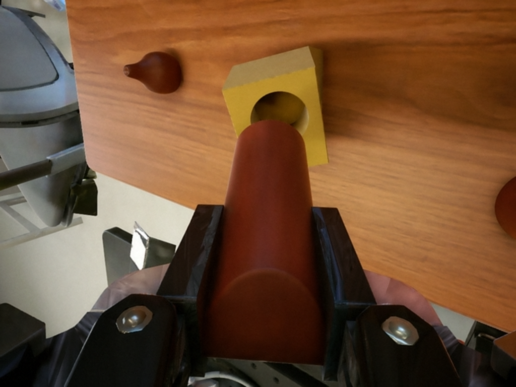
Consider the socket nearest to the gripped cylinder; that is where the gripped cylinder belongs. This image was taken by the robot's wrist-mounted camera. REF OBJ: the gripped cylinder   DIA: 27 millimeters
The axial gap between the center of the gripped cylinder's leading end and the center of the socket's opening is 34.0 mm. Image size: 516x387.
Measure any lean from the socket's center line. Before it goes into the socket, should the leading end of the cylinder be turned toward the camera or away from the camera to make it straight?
away

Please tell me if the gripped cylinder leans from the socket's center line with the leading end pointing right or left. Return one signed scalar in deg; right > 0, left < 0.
-1

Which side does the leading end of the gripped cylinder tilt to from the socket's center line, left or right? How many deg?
left, 1°

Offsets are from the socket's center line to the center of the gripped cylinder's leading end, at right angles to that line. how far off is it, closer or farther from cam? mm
closer, 2.1 mm

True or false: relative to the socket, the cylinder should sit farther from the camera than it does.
True

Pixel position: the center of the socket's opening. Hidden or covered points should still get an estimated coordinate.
(279, 120)

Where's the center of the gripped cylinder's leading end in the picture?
(270, 151)

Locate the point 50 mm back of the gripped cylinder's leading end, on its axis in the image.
(266, 257)

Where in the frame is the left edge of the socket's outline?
(250, 119)

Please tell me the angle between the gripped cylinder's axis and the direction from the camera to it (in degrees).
33°

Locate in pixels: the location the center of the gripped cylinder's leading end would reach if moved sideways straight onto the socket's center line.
(279, 156)

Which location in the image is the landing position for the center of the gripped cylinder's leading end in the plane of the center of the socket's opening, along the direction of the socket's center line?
(272, 116)

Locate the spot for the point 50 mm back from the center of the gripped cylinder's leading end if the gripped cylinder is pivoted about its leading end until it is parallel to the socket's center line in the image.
(265, 248)

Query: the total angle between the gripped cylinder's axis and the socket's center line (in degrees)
4°
